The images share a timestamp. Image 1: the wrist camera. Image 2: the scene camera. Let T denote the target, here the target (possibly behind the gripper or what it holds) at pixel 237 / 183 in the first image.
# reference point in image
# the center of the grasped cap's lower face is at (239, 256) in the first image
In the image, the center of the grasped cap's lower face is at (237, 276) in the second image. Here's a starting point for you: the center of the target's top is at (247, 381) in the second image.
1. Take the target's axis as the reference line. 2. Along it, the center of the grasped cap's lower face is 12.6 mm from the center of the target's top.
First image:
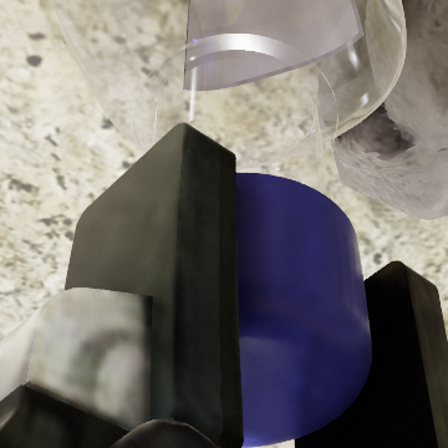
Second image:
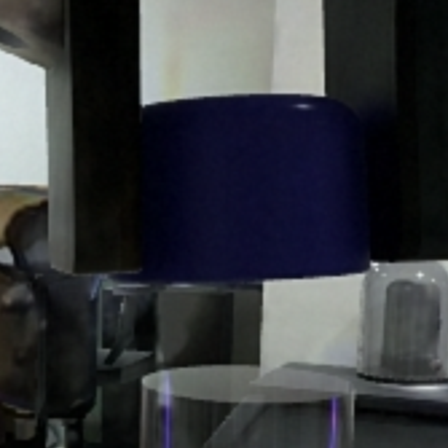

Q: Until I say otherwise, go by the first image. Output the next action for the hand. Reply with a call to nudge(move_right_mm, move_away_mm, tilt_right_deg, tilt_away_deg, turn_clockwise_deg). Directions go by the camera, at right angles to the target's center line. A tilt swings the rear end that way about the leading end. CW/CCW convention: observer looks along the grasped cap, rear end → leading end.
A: nudge(0.0, -1.9, 0, -5, 0)
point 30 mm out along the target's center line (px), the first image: (240, 354)
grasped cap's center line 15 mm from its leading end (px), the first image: (241, 354)
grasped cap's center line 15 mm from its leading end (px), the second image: (232, 149)
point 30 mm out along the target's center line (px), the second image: (256, 128)
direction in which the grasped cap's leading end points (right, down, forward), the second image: [0.04, 1.00, 0.08]
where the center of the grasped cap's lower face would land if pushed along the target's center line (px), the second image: (233, 380)
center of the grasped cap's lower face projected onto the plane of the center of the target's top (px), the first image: (238, 193)
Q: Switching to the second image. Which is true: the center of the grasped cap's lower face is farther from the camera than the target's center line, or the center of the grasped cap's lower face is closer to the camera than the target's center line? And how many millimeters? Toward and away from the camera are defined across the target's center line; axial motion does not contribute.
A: 1 mm farther
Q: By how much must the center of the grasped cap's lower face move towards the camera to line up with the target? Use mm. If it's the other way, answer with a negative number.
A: 1
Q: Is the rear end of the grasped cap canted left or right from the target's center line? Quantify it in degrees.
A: 4.0 degrees left
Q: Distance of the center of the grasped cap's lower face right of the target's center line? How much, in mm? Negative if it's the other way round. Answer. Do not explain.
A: -2
